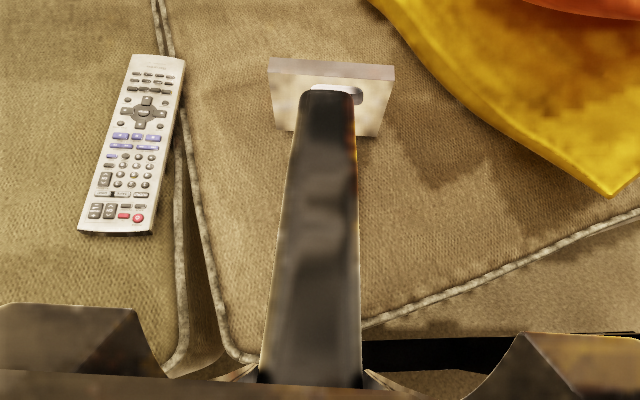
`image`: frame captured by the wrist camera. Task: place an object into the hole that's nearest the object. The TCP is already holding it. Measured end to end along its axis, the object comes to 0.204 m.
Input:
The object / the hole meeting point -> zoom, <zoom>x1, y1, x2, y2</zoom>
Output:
<zoom>200, 30, 470, 300</zoom>
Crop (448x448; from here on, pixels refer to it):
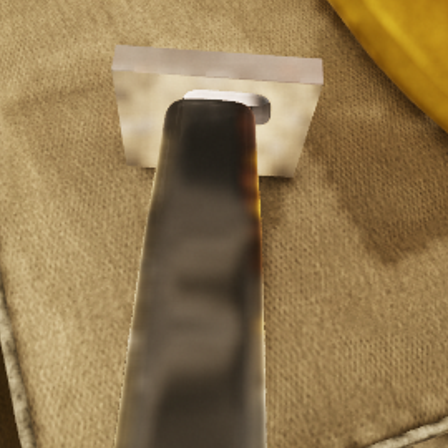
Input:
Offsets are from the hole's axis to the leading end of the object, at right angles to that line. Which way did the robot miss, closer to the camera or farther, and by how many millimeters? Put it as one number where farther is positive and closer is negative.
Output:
-3 mm
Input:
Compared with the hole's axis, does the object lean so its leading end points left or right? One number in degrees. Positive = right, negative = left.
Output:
0
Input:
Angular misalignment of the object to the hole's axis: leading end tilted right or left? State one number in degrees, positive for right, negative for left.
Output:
0
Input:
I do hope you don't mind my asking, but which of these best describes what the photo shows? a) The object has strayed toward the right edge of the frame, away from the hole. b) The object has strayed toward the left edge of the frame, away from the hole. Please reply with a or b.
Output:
b
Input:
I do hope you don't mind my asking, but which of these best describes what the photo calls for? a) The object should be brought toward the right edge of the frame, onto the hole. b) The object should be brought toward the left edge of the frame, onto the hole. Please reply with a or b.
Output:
a
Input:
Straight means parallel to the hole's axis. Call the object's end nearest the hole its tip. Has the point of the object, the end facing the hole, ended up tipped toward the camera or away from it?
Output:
Away from it
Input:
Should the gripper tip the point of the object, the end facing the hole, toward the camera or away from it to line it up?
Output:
Toward the camera
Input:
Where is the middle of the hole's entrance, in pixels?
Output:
[225, 108]
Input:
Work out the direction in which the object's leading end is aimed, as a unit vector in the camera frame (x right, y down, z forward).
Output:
[0.05, -0.85, 0.52]
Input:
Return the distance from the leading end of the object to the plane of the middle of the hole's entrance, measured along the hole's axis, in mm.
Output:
5 mm
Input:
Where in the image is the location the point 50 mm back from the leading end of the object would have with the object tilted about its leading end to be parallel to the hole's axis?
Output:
[204, 200]
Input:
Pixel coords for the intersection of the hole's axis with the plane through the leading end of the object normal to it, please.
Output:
[225, 117]
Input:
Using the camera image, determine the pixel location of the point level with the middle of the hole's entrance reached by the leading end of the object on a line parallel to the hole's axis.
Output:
[211, 103]
